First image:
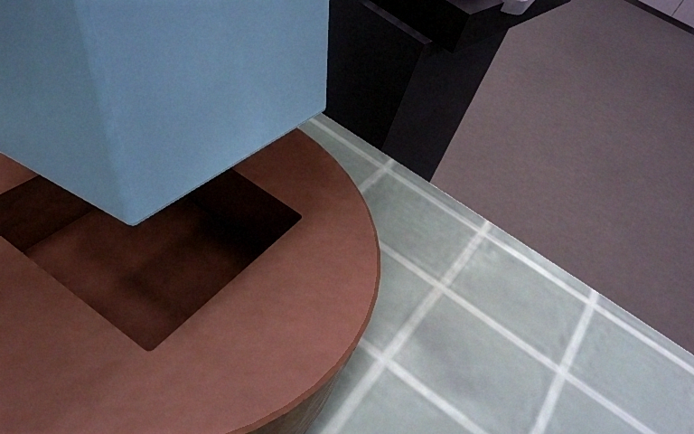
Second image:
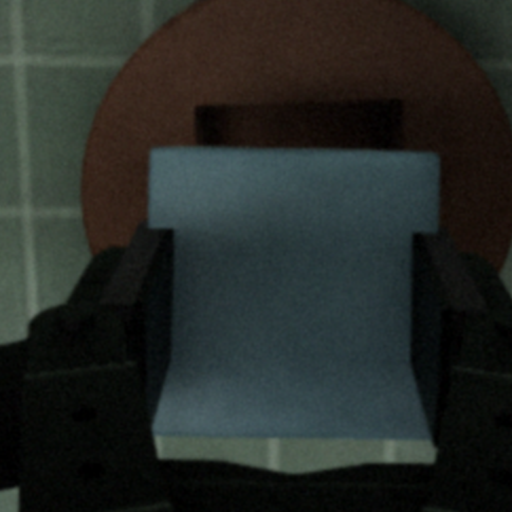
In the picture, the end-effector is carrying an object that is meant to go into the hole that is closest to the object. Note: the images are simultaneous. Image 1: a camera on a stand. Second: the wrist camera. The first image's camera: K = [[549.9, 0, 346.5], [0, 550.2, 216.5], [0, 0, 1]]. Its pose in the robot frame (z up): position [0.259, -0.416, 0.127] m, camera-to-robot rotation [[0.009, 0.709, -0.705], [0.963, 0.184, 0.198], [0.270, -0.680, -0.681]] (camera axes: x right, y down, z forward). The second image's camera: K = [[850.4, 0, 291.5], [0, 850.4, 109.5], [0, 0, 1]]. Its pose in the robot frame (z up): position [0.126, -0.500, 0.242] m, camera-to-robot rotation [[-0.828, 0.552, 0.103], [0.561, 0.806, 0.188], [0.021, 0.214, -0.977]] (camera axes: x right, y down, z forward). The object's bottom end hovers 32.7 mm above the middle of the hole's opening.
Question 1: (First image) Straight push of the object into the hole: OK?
No. Swing the object's back end 11° right and 10° towards the camera, pivoting on its leading end. Twist it 3° counterclockwise, as seen from its back end. Shift the object 4.5 mm away from the camera. Then push it straight in.
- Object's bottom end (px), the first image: (153, 119)
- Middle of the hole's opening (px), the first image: (152, 213)
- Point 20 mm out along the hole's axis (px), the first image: (155, 152)
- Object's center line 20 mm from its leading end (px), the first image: (135, 19)
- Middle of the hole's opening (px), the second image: (301, 200)
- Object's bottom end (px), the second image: (290, 255)
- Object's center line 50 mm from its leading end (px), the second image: (292, 292)
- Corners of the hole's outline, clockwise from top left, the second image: (193, 105), (403, 98), (403, 290), (204, 297)
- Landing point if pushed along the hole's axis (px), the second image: (287, 209)
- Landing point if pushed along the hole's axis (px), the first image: (148, 227)
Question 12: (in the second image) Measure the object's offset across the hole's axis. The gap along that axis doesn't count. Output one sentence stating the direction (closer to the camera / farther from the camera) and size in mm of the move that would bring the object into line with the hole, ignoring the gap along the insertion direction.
Move it 2.4 mm closer to the camera.
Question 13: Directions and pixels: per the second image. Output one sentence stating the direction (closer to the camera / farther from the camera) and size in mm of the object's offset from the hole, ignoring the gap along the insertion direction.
The object is 2.4 mm farther from the camera.
